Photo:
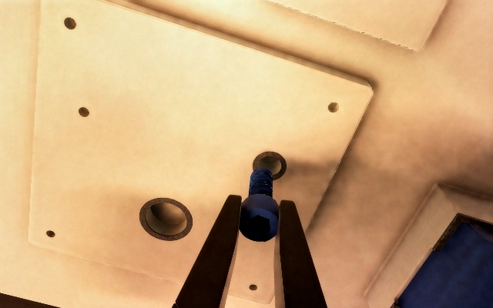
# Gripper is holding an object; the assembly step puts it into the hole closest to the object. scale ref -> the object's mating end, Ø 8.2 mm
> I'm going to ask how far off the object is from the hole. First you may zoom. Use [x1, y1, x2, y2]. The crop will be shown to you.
[220, 140, 320, 240]
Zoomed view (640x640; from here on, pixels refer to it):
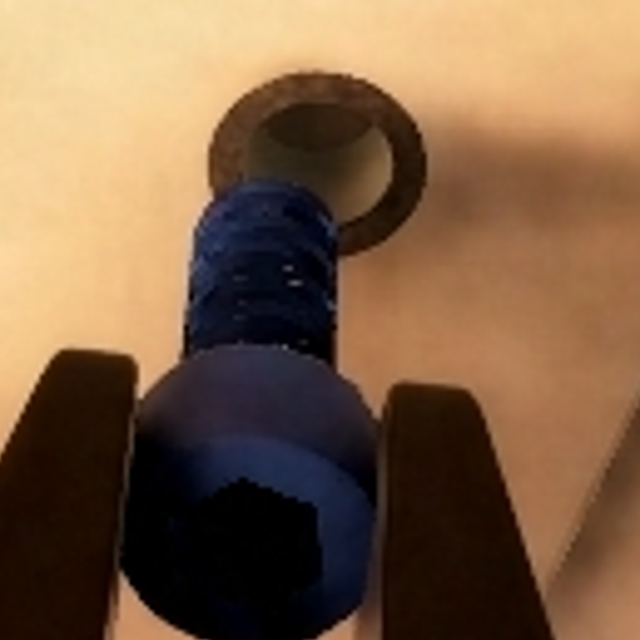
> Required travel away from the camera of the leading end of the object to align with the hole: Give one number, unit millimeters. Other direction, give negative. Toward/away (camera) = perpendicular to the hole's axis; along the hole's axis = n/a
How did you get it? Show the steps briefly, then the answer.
Leading end at (265, 239), hole at (316, 168)
Gap along the axis ≈ 5.1 mm
Pushed straight in, it lands at (266, 194)
Its miss has a component of 27.1 px further from the camera
Scale that way ≈ 14.83 px/mm
Offset = 27.1 / 14.83 = 1.8 mm
So: -1.8
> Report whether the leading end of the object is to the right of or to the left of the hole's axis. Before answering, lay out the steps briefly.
Leading end at (265, 239), hole at (316, 168)
Gap along the axis ≈ 5.1 mm
Pushed straight in, it lands at (266, 194)
Its miss has a component of 49.3 px to the left
Scale that way ≈ 17.26 px/mm
Offset = 49.3 / 17.26 = 2.9 mm
So: Left
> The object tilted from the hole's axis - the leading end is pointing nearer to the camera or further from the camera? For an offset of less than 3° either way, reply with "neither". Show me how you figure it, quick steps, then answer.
If it were straight, the object would be seen about 31° from end-on
It's seen about 32° from end-on
Its tail end leans 32 - 31 = 1° further from the camera, so its leading end points nearer to the camera
So: neither
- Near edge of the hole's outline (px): (317, 101)
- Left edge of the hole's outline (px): (239, 167)
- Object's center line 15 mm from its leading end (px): (258, 393)
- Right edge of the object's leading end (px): (339, 241)
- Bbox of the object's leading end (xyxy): [194, 178, 337, 300]
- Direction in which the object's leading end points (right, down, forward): [0.06, -0.47, 0.88]
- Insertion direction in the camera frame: [0.05, -0.47, 0.88]
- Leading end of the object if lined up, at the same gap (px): (316, 212)
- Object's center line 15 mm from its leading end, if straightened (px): (261, 391)
